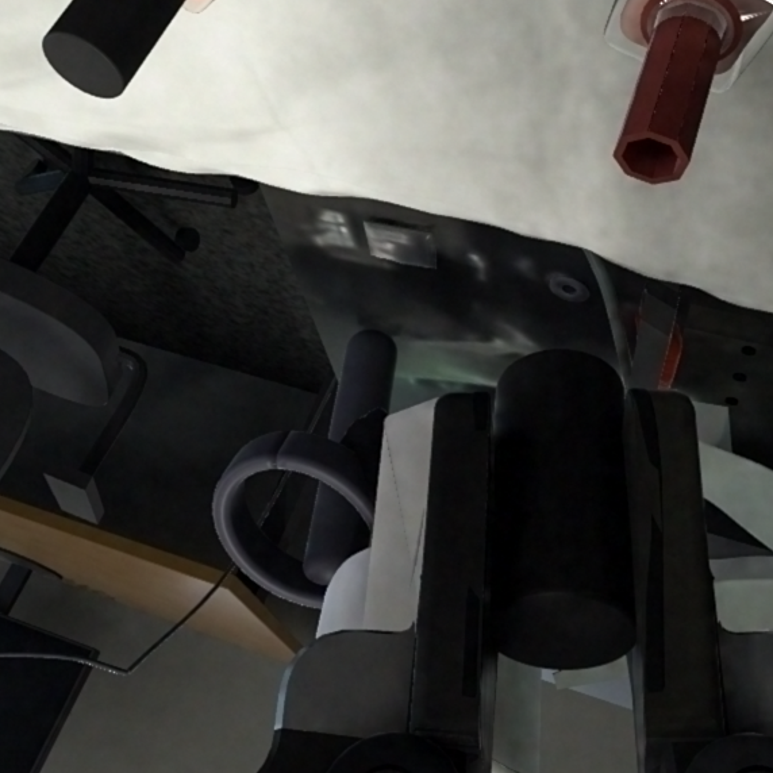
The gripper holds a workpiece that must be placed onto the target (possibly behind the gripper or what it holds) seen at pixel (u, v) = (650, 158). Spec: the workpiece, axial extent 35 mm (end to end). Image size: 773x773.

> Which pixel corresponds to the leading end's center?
(559, 392)
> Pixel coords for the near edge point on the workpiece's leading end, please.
(568, 347)
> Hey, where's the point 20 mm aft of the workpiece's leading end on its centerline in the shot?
(560, 519)
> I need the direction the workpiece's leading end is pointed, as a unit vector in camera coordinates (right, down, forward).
[0.08, -0.69, 0.72]
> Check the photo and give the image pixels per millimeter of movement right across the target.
6.1
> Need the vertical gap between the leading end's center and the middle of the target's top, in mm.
50.5
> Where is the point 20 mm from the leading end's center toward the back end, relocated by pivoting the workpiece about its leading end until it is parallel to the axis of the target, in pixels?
(515, 533)
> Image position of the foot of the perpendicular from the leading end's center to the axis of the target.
(569, 426)
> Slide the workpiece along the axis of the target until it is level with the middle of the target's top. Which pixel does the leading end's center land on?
(646, 116)
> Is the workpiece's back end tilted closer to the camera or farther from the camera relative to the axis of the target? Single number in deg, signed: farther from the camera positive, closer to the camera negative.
-18
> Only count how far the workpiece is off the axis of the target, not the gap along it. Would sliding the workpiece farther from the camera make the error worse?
No
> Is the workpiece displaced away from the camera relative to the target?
No
